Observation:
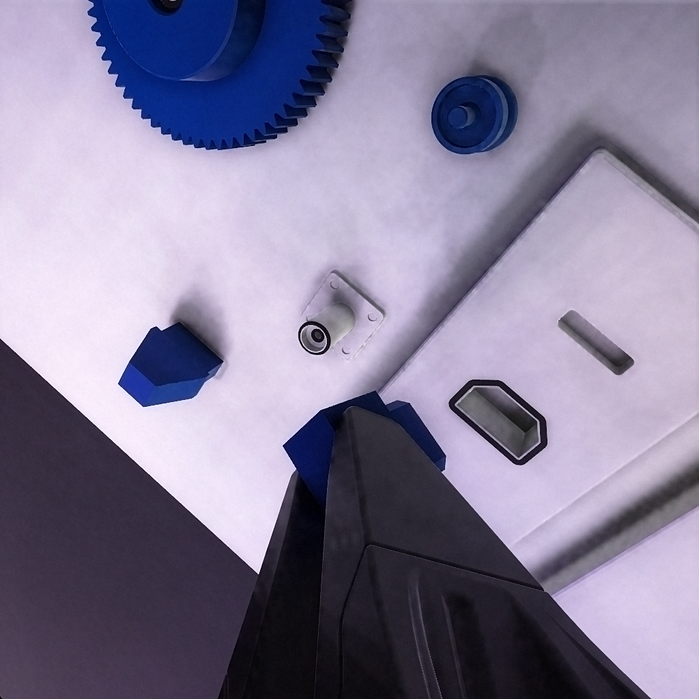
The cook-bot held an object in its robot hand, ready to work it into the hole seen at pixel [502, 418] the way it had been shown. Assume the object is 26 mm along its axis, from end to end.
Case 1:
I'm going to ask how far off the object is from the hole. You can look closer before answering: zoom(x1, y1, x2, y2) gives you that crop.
zoom(280, 250, 590, 560)
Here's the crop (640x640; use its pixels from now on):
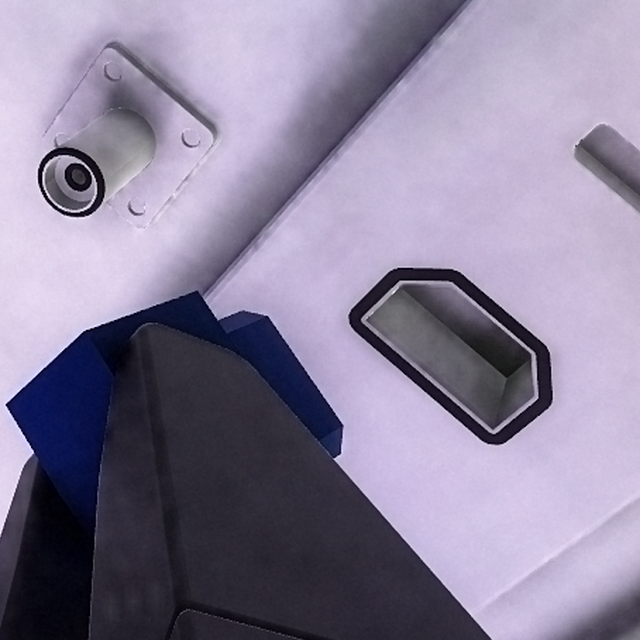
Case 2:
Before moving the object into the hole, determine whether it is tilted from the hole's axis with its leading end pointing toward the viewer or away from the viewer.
away
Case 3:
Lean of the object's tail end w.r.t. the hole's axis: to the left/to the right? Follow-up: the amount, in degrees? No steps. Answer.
left, 17°
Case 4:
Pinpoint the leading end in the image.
[278, 390]
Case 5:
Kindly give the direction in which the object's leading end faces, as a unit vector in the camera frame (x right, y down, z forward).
[0.60, -0.15, 0.79]
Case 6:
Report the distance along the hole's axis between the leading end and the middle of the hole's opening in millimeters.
22.1 mm
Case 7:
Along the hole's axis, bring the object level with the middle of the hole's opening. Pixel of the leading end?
[336, 293]
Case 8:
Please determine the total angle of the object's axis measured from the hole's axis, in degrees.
18°
